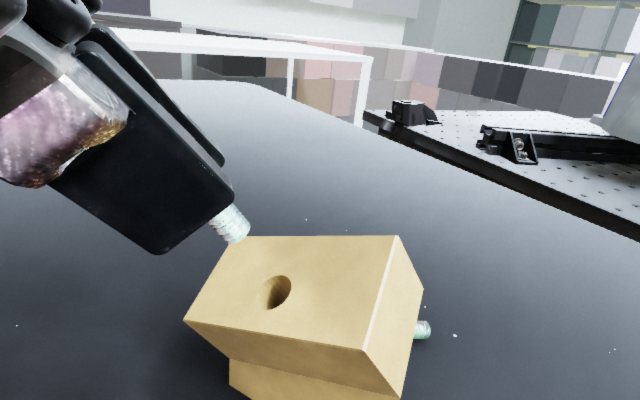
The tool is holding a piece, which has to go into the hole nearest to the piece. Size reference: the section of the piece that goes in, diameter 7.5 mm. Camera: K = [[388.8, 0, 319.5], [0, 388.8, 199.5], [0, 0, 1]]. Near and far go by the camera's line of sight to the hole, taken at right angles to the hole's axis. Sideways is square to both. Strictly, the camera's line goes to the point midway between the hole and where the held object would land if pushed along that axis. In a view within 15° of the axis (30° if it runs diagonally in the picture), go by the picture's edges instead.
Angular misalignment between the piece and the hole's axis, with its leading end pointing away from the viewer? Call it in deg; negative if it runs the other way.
1.2
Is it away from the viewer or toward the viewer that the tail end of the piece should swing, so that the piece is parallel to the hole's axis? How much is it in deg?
away, 1.2°
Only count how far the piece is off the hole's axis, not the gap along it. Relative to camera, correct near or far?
Near
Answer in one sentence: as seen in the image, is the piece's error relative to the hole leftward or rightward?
Its error is rightward.
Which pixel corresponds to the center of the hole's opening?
(273, 292)
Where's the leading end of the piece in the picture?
(237, 232)
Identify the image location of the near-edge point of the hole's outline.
(282, 302)
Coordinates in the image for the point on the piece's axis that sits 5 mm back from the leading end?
(226, 219)
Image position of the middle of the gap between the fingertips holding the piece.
(194, 200)
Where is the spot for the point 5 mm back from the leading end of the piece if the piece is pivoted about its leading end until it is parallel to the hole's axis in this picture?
(226, 218)
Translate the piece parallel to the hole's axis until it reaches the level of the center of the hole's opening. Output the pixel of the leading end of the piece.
(279, 281)
